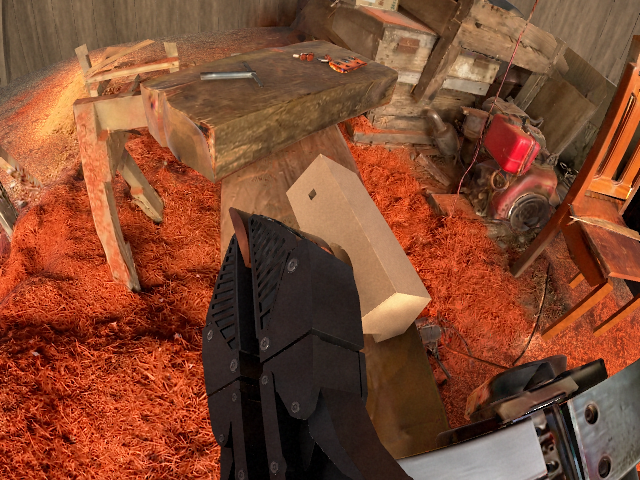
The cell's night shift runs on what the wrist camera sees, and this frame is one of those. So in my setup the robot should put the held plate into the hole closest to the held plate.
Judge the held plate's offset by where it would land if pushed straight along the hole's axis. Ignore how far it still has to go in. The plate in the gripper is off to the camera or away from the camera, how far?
To the camera, 2 mm.
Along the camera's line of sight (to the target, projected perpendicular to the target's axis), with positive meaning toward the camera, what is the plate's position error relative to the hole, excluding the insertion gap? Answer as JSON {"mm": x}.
{"mm": 2}
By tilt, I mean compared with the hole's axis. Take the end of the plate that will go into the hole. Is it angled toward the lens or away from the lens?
Away from the lens
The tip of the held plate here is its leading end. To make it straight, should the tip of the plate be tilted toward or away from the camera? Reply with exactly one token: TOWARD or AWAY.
TOWARD
